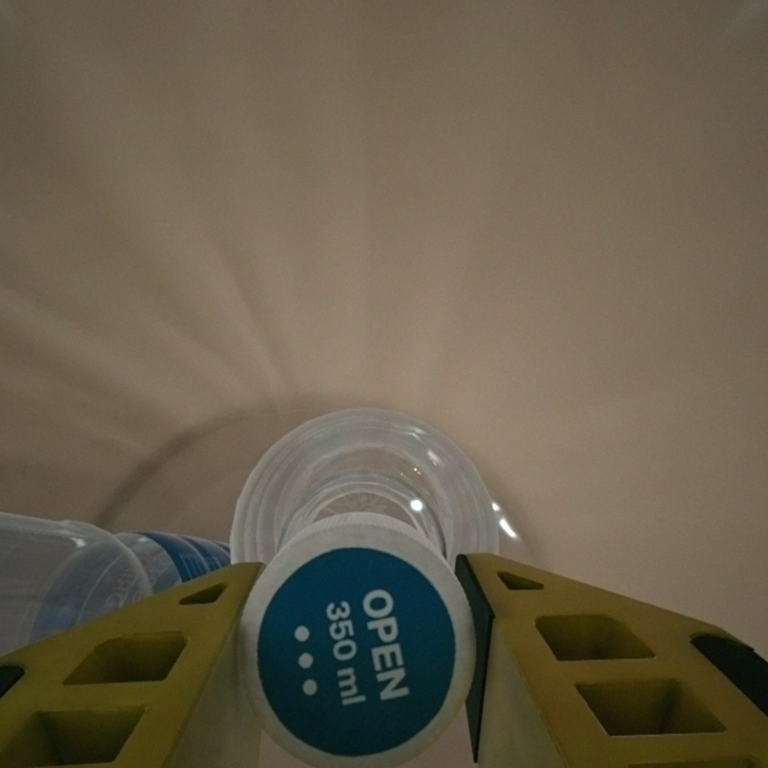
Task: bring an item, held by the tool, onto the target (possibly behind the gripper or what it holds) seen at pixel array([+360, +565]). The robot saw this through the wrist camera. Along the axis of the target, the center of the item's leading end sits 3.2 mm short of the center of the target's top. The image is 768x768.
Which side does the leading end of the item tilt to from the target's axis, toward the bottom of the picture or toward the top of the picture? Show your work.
Leading end at (359, 617)
10 mm back along its center line: (357, 637)
If it were straight, that would be at (357, 633)
The difference has a component of 4.8 px toward the bottom of the picture
At about 8.13 px/mm, that's 4.8 / 8.13 = 0.6 mm
Its rear end leans asin(0.6 / 10) = 3° that way, so its leading end points toward the top of the picture
Answer: Up
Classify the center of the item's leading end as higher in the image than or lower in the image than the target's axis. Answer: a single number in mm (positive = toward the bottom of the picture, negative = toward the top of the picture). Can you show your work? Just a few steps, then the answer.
Leading end at (359, 617), target at (360, 565)
Gap along the axis ≈ 3.2 mm
Pushed straight on, it lands at (359, 612)
Its miss has a component of 47.7 px toward the bottom of the picture
Scale that way ≈ 6.8 px/mm
Offset = 47.7 / 6.8 = 7.0 mm
Answer: 7.0
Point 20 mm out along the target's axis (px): (355, 584)
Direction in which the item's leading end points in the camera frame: [-0.03, 0.13, 0.99]
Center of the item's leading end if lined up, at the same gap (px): (359, 567)
